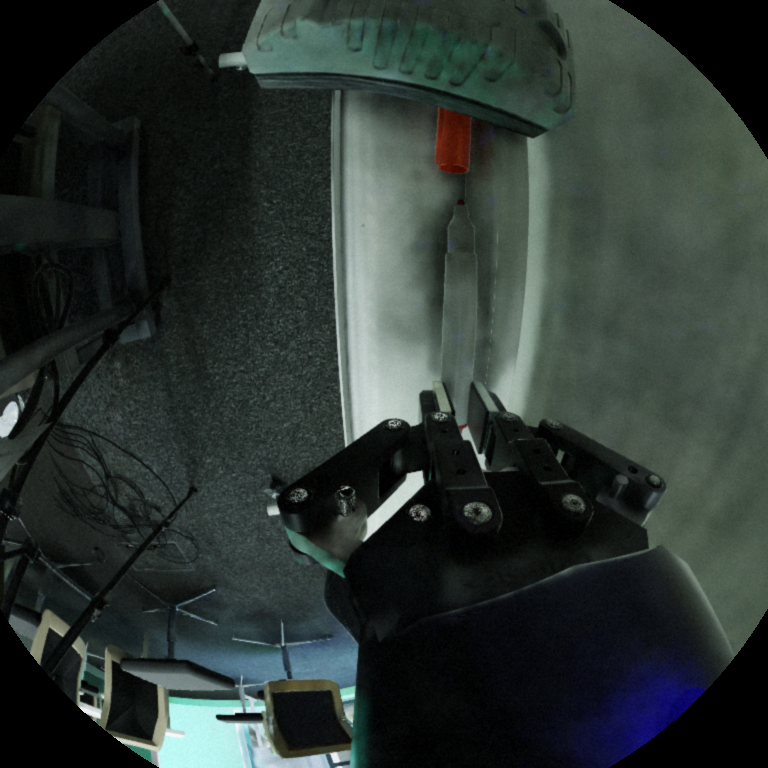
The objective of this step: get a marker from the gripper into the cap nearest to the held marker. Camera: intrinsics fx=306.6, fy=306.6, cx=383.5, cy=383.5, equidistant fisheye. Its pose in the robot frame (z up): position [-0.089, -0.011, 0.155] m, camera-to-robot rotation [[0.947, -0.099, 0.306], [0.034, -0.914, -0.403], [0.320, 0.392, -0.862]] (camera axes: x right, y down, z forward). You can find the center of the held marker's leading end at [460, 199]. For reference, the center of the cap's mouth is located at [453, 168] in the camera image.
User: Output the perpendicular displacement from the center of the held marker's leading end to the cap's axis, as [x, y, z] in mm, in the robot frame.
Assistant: [-5.1, 0.3, -1.2]
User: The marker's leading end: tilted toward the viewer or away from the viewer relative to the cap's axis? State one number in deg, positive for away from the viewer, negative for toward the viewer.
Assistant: 6.1
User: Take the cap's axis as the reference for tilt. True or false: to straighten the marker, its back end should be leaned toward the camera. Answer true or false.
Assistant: false
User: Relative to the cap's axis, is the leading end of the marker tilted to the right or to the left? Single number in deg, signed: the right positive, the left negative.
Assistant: -5.6
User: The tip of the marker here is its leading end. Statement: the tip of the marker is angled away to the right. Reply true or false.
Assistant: false
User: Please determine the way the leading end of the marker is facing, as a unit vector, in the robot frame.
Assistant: [0.03, 0.99, -0.15]
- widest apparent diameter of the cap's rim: 27 px
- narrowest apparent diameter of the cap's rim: 8 px
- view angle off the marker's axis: 70.2°
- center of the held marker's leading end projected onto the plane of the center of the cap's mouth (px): [463, 170]
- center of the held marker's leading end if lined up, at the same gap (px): [451, 197]
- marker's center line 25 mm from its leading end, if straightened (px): [456, 245]
